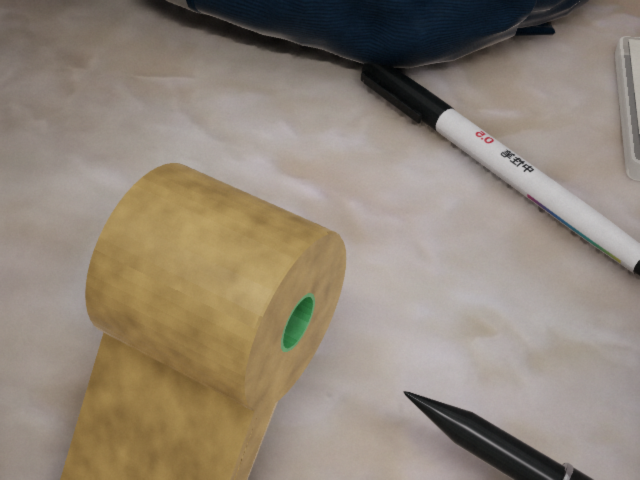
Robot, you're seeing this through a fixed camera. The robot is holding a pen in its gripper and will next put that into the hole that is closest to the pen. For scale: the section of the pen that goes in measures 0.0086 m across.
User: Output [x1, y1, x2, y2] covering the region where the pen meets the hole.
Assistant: [230, 110, 600, 480]
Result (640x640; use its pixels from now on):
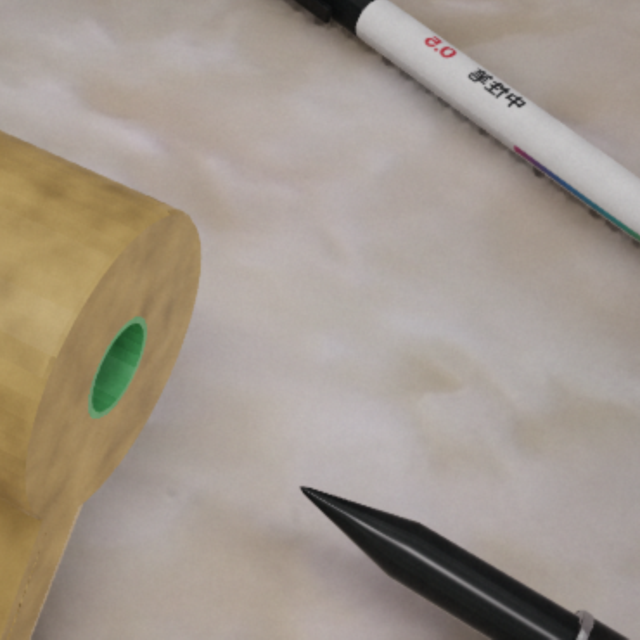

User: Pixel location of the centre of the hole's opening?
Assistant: (118, 367)

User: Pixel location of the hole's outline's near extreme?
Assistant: (103, 360)

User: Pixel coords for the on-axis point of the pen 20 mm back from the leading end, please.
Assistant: (429, 565)

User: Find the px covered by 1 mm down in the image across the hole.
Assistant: 7.4

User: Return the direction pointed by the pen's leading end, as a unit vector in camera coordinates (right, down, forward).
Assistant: [-0.86, -0.51, 0.10]

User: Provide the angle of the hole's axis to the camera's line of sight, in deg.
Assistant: 71°

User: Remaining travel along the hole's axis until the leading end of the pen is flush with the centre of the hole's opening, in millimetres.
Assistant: 28.1 mm

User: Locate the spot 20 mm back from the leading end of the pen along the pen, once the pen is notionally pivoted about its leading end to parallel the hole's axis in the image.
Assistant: (435, 553)

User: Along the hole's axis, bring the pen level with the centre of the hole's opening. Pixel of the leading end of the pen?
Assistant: (121, 399)

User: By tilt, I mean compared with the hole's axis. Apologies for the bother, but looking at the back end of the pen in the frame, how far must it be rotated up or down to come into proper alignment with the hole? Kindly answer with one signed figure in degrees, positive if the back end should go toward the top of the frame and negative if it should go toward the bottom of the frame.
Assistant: +5°

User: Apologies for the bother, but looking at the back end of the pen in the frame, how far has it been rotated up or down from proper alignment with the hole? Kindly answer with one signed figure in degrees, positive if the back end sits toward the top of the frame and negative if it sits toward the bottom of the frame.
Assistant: -5°

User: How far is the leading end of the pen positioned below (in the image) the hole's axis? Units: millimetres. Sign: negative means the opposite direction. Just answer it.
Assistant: 3.7

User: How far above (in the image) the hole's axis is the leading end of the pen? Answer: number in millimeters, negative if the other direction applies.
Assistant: -3.7

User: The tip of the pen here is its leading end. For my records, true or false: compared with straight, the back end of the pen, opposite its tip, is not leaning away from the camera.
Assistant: False

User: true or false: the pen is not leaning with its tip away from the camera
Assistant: true

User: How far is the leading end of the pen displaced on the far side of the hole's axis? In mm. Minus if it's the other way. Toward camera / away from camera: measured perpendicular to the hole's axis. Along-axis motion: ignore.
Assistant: 7.3

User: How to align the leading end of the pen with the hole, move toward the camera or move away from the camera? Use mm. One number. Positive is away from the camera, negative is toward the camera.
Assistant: -7.3
